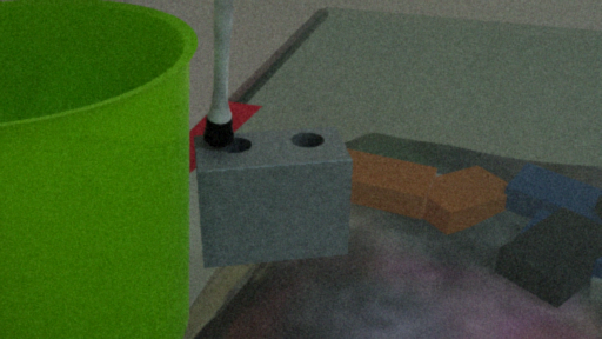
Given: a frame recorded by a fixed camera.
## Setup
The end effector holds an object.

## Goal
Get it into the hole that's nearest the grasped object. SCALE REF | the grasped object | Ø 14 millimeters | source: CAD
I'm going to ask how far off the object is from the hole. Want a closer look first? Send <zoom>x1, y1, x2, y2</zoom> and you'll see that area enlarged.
<zoom>130, 20, 300, 190</zoom>
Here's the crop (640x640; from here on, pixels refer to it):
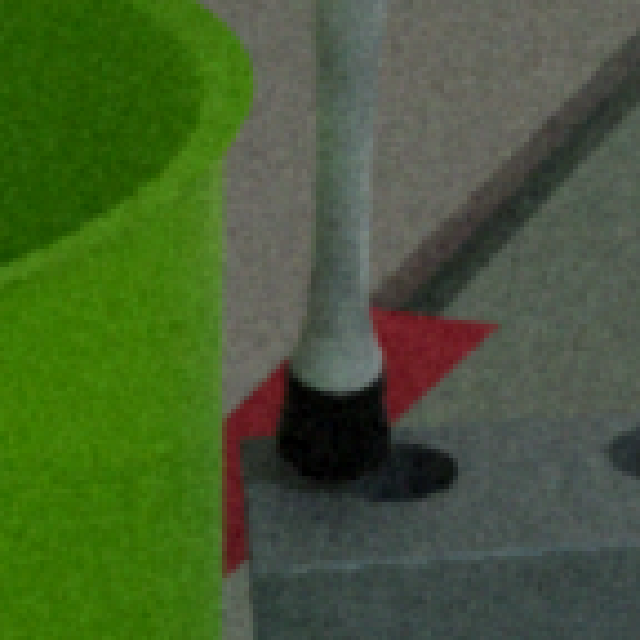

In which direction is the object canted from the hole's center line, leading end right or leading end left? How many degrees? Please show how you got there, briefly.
Leading end at [333, 447]
50 mm back along its center line: [346, 96]
If it were straight, that would be at [311, 47]
The difference has a component of 33.1 px right
At about 9.16 px/mm, that's 33.1 / 9.16 = 3.6 mm
Its top leans asin(3.6 / 50) = 4° that way, so its leading end points left
Answer: 4° left

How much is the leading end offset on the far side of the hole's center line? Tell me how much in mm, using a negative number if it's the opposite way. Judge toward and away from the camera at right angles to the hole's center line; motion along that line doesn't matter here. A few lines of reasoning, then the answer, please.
Leading end at [333, 447], hole at [394, 472]
Gap along the axis ≈ 3.0 mm
Pushed straight in, it lands at [334, 469]
Its miss has a component of 5.5 px to the far side
Scale that way ≈ 3.74 px/mm
Offset = 5.5 / 3.74 = 1.5 mm
Answer: +1.5

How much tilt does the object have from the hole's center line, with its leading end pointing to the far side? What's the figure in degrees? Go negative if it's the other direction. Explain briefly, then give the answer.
If it were straight, the object would be seen about 63° from end-on
It's seen about 49° from end-on
Its top leans 63 - 49 = 14° to the near side, so its leading end points to the far side
Answer: +14
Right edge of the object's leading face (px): [392, 448]
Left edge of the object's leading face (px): [273, 446]
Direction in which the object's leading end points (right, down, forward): [-0.11, 0.73, 0.68]
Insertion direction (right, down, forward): [-0.01, 0.87, 0.49]
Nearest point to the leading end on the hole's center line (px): [393, 450]
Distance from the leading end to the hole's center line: 7.4 mm
